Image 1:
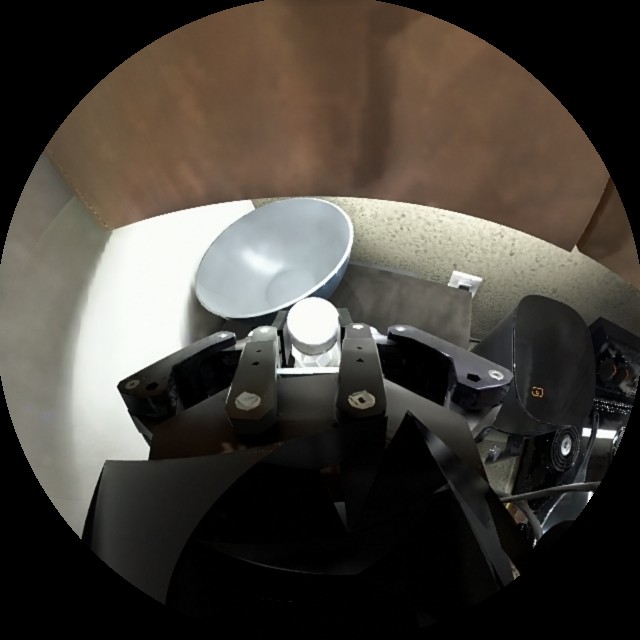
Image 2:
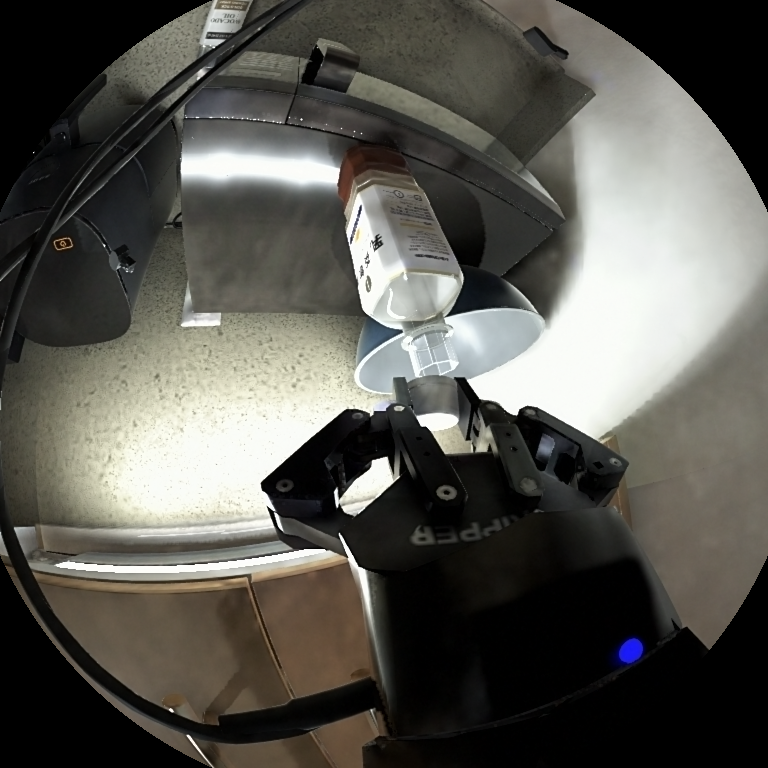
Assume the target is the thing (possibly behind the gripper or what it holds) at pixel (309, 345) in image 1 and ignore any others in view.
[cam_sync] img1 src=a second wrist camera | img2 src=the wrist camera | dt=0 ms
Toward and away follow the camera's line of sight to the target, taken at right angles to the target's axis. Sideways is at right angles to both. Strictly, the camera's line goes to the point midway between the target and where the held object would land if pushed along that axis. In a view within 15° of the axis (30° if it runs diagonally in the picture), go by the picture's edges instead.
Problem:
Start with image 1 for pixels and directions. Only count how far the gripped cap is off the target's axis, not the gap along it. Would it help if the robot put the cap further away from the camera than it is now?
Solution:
No
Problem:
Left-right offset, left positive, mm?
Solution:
-7 mm
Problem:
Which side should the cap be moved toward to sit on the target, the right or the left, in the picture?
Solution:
left
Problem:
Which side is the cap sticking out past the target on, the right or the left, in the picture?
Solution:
right
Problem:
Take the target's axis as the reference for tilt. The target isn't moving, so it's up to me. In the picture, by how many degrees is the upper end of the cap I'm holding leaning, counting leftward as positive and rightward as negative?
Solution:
-6.0°
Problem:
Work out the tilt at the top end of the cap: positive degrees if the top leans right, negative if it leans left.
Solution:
+6.0°
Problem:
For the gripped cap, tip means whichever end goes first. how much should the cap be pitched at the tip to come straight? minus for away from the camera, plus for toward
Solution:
+13.6°
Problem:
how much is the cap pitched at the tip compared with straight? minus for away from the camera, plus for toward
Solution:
-13.6°
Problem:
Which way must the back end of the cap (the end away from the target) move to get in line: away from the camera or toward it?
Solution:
Away from the camera
